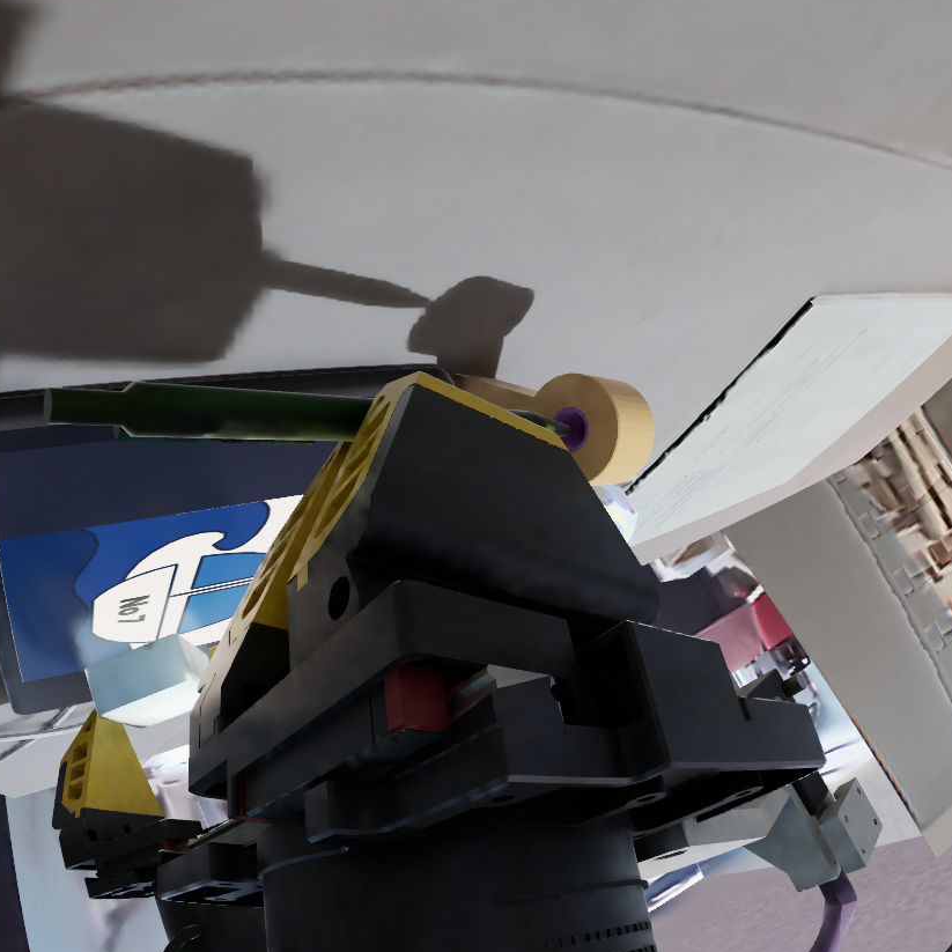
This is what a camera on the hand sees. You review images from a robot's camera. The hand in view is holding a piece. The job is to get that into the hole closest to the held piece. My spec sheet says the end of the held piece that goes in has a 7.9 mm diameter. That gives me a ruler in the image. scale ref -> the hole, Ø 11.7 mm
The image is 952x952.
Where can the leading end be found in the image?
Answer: (568, 430)

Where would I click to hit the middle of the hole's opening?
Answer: (569, 429)

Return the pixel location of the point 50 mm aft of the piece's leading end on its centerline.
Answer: (453, 424)

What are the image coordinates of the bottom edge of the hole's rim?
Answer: (568, 449)

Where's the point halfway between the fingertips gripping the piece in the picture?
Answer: (393, 414)

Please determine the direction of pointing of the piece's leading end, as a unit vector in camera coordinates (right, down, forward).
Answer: [0.67, 0.01, 0.74]

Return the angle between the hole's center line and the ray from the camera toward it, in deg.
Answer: 34°

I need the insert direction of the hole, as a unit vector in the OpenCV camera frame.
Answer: [0.66, 0.01, 0.75]

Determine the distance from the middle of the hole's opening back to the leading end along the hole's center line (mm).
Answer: 6 mm

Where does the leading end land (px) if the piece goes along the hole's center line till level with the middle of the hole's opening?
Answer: (579, 431)

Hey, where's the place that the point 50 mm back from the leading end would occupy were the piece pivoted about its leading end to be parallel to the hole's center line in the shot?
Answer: (454, 424)

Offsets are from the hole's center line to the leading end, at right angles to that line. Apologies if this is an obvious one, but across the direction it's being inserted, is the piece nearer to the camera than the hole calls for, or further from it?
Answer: nearer

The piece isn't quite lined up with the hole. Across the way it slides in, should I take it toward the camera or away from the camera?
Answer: away

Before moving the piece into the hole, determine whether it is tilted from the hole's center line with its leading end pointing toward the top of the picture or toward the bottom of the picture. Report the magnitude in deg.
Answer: 0°

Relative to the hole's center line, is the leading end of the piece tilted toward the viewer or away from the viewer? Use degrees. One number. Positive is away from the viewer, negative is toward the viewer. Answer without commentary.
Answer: -1
